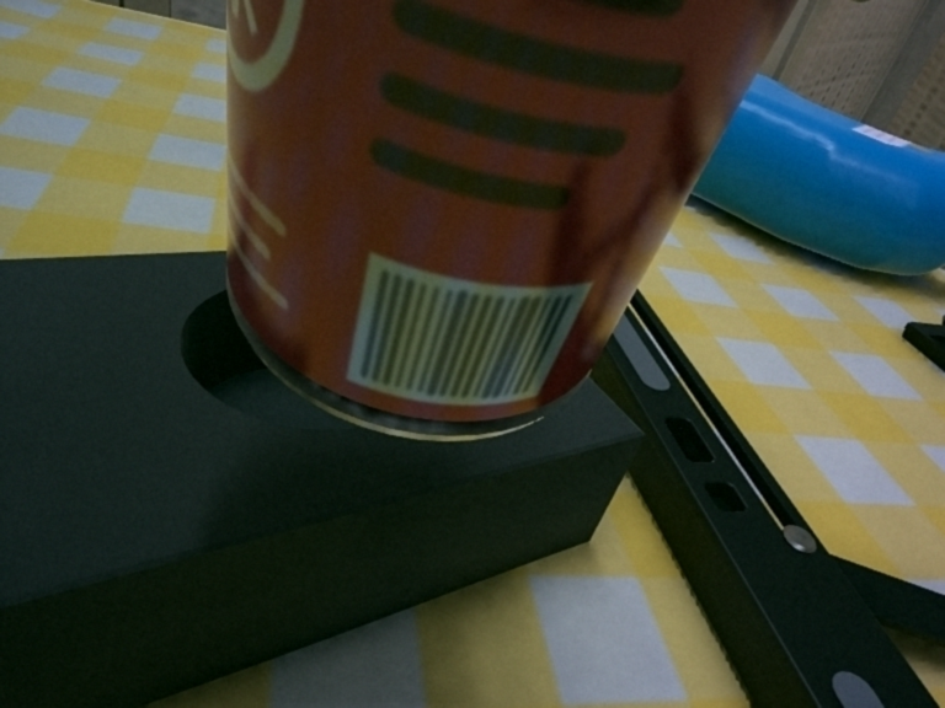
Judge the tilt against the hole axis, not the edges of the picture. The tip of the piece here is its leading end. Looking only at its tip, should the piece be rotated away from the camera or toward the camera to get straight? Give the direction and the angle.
Toward the camera, 11°
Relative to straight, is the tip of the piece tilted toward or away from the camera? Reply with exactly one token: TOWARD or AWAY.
AWAY
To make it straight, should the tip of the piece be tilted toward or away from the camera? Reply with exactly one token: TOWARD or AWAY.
TOWARD
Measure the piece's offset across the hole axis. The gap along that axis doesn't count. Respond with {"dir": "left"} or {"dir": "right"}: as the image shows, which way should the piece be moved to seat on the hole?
{"dir": "left"}
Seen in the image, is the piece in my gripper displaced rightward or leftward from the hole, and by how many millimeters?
Rightward, 15.5 mm
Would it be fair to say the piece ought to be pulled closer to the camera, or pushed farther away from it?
pushed
